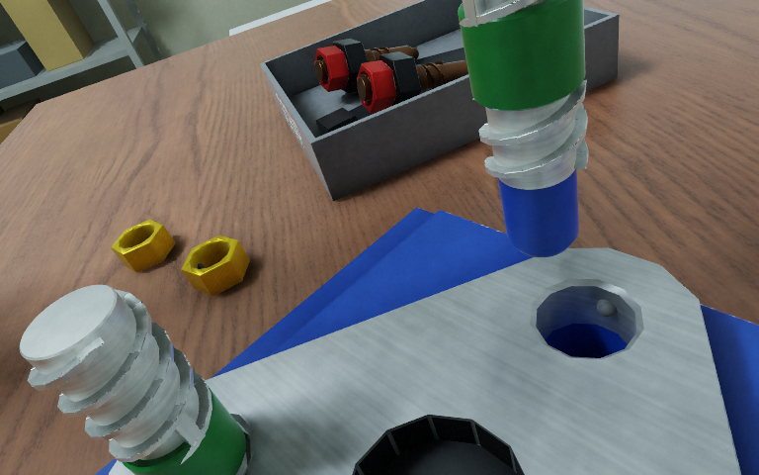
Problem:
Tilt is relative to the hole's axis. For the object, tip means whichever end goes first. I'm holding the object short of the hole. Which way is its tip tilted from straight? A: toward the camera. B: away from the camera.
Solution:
B
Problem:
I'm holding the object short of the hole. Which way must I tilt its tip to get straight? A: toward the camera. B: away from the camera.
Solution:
A
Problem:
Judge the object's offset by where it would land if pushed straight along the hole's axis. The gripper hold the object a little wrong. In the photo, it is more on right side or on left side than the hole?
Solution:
Left side
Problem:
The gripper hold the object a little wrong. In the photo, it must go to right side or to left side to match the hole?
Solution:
Right side
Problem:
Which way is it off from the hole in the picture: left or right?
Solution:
Left
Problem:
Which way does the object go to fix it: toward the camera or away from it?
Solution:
Toward the camera, 12.1 mm.
